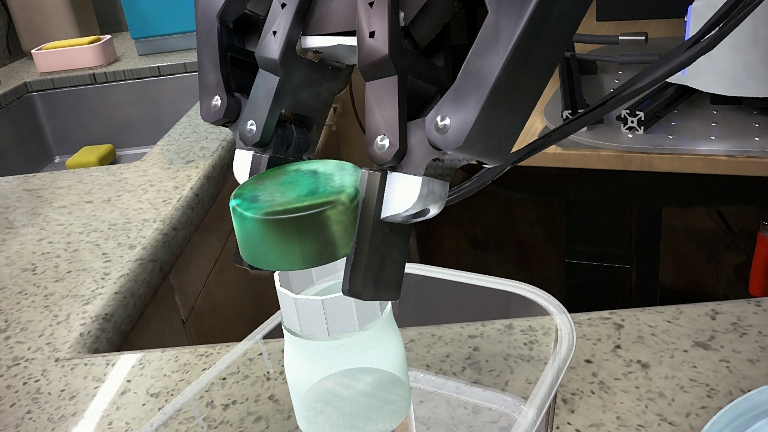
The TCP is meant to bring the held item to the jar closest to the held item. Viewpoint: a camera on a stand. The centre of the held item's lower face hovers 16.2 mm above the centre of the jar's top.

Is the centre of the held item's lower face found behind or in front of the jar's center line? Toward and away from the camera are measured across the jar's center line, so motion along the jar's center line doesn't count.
In front
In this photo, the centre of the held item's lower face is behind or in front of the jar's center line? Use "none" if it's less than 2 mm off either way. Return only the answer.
In front
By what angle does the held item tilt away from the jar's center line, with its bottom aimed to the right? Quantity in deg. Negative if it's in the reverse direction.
0
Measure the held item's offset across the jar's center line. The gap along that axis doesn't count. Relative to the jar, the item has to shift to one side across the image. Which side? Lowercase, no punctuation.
right
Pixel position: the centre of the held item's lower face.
(307, 237)
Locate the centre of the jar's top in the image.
(328, 269)
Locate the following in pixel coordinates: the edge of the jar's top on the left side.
(273, 279)
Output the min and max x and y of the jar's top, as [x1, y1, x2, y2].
[274, 243, 382, 299]
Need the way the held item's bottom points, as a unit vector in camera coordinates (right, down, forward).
[0.13, 0.90, 0.42]
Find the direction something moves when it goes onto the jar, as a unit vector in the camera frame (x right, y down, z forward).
[0.13, 0.90, 0.42]
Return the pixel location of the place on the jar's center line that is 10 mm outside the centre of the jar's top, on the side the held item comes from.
(323, 242)
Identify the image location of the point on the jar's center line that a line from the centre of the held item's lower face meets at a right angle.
(320, 224)
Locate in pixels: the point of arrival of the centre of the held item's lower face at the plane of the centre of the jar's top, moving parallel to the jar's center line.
(316, 282)
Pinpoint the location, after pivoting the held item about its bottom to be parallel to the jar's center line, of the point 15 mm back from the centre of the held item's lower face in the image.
(298, 192)
